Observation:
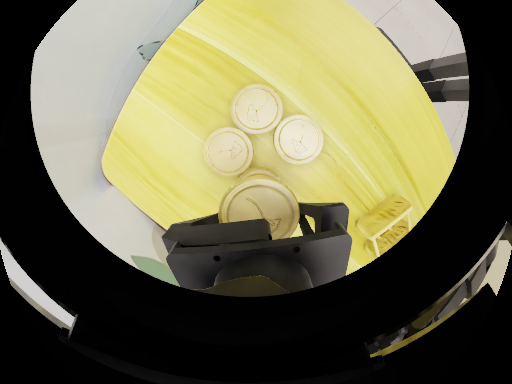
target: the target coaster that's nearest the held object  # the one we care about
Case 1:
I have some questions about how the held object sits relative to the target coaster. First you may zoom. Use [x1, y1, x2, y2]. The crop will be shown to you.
[170, 120, 330, 280]
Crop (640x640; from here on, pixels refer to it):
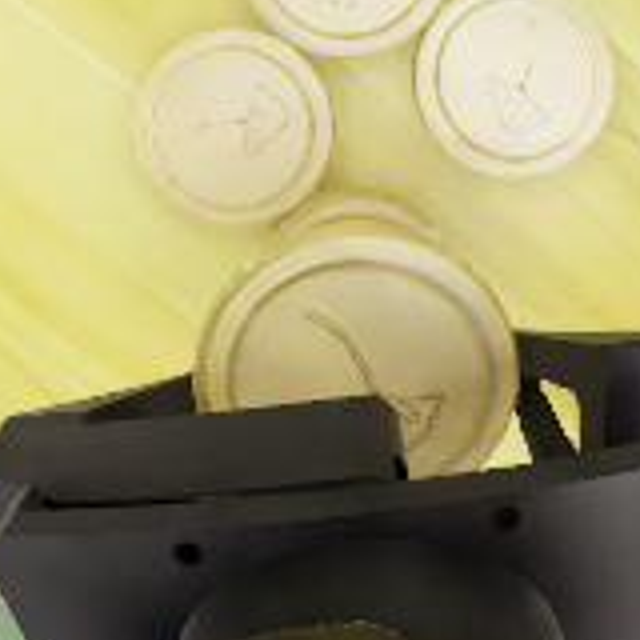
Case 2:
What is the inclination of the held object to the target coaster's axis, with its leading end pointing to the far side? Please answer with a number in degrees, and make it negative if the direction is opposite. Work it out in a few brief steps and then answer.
Leading end at (356, 374)
10 mm back along its center line: (357, 393)
If it were straight, that would be at (356, 393)
The difference has a component of 0.4 px to the far side
At about 3.74 px/mm, that's 0.4 / 3.74 = 0.1 mm
Its tail end leans asin(0.1 / 10) = 1° that way, so its leading end points to the near side
=> -1
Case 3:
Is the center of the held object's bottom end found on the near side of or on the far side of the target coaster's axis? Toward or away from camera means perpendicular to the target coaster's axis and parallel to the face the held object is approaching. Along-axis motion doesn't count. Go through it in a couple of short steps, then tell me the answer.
Leading end at (356, 374), target coaster at (357, 296)
Gap along the axis ≈ 100.6 mm
Pushed straight on, it lands at (355, 258)
Its miss has a component of 38.2 px to the near side
Scale that way ≈ 2.48 px/mm
Offset = 38.2 / 2.48 = 15.4 mm
=> near side
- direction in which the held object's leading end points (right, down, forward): [0.00, -0.34, 0.94]
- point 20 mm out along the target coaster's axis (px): (357, 315)
